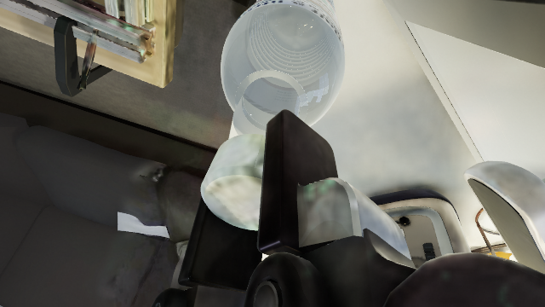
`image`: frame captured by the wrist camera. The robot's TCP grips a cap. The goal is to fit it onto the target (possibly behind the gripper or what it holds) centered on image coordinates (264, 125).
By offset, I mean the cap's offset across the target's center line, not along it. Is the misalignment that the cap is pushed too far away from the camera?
Yes
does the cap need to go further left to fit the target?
yes
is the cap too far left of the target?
no
